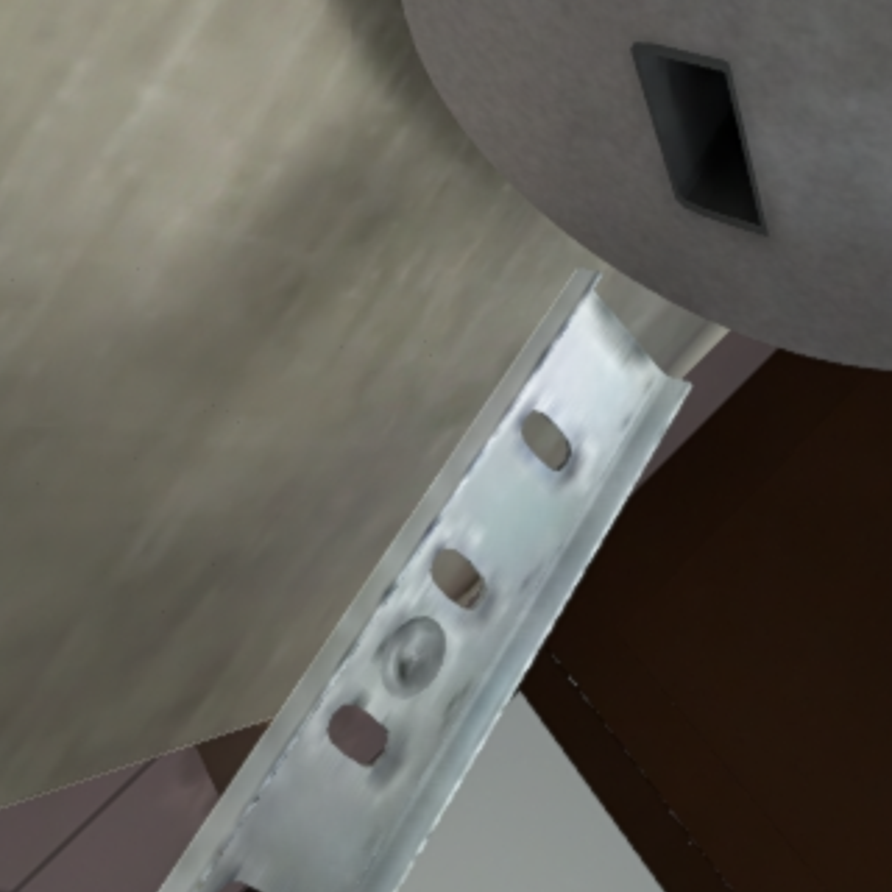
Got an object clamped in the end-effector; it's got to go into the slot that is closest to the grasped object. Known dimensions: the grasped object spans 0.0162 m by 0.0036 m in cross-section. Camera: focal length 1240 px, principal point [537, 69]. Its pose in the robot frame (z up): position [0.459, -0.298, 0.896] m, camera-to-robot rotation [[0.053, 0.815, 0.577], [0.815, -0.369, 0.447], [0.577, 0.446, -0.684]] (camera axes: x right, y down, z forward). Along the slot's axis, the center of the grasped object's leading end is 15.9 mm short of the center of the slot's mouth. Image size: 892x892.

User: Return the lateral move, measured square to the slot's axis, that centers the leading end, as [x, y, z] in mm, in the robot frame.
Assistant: [-7.2, -1.9, 0.1]

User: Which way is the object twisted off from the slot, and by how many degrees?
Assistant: Counterclockwise, 21°

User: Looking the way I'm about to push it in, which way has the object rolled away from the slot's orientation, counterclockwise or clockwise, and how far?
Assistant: Counterclockwise, 21°.

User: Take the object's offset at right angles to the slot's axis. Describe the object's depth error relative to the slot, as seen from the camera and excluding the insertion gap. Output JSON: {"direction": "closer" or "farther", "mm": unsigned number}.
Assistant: {"direction": "farther", "mm": 6.6}

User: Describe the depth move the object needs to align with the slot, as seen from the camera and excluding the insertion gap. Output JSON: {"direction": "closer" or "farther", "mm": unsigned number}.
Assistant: {"direction": "closer", "mm": 6.6}

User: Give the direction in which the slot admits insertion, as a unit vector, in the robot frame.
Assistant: [-0.25, 0.90, -0.35]

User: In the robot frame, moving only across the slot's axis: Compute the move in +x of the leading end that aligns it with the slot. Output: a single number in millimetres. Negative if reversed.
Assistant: -7.2

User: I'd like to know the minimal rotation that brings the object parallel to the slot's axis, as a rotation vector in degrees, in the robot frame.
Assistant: [-2, -1, -2]

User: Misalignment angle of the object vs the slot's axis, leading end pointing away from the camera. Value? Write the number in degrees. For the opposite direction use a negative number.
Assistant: -2

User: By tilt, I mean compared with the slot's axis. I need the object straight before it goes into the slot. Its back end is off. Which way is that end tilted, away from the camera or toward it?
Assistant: Away from the camera.

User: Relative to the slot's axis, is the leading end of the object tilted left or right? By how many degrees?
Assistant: 1 degree right

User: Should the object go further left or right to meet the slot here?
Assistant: left

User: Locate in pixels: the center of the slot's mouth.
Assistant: [701, 142]

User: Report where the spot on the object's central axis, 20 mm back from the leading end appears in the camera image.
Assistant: [509, 526]

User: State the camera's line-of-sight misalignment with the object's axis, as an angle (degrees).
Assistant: 69

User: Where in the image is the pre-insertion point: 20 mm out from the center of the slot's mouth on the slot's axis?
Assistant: [591, 317]

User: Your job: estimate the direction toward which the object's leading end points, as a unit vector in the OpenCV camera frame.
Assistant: [0.54, -0.70, 0.47]

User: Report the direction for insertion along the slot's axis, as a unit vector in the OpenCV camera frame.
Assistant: [0.52, -0.69, 0.50]

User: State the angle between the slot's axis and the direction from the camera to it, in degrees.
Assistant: 58

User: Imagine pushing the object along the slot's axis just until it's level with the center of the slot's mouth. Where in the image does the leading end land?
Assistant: [714, 193]

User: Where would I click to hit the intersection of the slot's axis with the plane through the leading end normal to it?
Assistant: [615, 278]

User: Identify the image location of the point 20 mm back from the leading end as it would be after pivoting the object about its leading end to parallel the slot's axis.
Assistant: [514, 526]

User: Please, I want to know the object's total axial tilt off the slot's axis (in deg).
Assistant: 3
